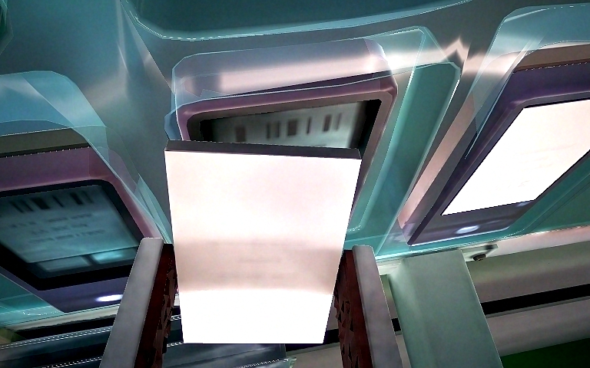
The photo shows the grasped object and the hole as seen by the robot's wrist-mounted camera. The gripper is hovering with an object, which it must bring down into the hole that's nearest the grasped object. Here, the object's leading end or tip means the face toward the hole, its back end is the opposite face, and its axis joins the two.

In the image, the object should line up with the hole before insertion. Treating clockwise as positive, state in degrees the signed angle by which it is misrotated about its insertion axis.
+5°

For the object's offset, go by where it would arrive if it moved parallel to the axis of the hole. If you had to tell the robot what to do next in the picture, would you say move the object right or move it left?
I'd say move it right.

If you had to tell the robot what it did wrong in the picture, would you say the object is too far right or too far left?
I'd say it's too far left.

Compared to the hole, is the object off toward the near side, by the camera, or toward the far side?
Toward the near side, 4 mm.

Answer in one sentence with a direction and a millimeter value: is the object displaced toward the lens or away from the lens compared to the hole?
It is displaced 4 mm toward the lens.

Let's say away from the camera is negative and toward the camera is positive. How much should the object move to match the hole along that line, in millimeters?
-4 mm

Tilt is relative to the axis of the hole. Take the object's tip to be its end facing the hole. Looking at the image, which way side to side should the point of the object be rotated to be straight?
Left

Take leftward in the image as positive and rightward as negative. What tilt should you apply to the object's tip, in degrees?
6°

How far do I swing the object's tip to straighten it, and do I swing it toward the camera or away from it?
25°, toward the camera
